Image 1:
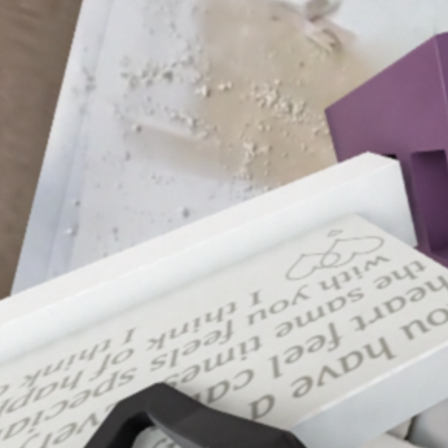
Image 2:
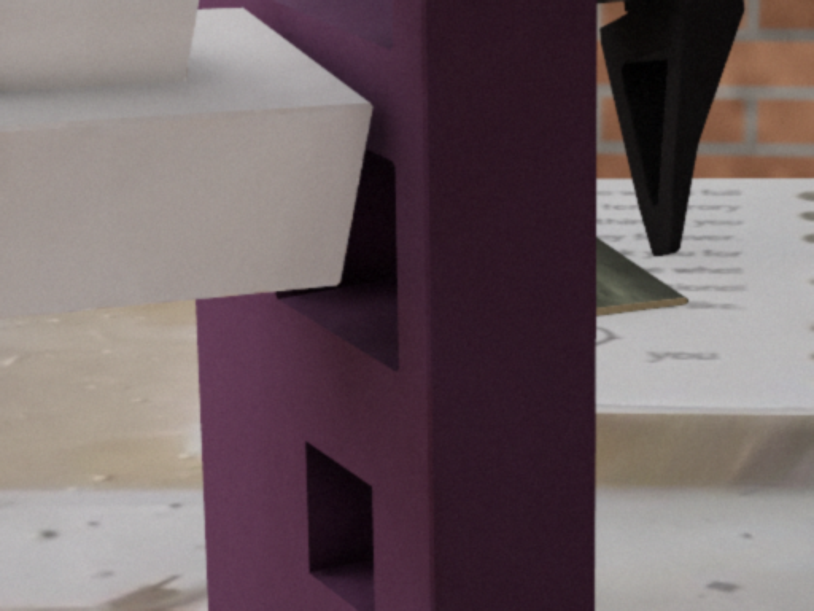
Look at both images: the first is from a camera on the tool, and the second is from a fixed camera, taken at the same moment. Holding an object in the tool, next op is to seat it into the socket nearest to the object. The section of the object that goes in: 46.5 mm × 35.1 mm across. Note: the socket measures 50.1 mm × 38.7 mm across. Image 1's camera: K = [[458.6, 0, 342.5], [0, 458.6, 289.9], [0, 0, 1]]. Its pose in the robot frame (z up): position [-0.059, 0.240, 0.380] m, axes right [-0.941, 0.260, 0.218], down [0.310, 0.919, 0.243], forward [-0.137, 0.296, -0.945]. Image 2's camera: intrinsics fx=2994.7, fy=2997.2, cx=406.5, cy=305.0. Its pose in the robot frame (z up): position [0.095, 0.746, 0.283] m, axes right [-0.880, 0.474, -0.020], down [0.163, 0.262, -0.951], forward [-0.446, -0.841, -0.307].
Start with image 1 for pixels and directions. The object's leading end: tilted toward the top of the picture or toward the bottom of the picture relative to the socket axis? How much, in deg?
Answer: up, 6°
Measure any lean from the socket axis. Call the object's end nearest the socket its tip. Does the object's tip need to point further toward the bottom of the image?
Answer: Yes
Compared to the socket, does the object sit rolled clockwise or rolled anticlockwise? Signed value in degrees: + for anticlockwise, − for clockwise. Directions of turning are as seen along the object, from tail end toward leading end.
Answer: -11
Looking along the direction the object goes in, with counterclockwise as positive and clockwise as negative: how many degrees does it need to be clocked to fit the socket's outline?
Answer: 11°
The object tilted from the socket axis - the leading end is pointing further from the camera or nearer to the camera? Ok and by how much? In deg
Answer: further, 5°
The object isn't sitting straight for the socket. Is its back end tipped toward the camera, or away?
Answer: Toward
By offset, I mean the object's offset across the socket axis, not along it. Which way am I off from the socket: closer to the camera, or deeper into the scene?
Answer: Closer to the camera.
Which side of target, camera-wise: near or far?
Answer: Near.
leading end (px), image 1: (393, 197)
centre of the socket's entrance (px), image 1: (394, 199)
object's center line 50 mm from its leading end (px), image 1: (308, 234)
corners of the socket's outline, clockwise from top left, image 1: (374, 155), (395, 153), (416, 246), (393, 236)
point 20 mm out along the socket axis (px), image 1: (361, 209)
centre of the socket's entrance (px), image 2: (332, 233)
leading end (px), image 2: (292, 143)
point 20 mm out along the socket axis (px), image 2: (232, 250)
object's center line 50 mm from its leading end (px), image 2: (44, 161)
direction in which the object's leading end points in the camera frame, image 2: [0.83, -0.09, 0.55]
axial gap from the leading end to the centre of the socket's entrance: 5.8 mm
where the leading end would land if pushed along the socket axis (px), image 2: (321, 139)
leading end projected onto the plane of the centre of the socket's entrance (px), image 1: (403, 194)
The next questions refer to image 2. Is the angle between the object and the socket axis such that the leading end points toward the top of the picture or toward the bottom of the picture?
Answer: down
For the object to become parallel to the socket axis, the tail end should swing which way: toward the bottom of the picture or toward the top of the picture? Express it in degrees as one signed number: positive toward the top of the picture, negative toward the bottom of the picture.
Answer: -4
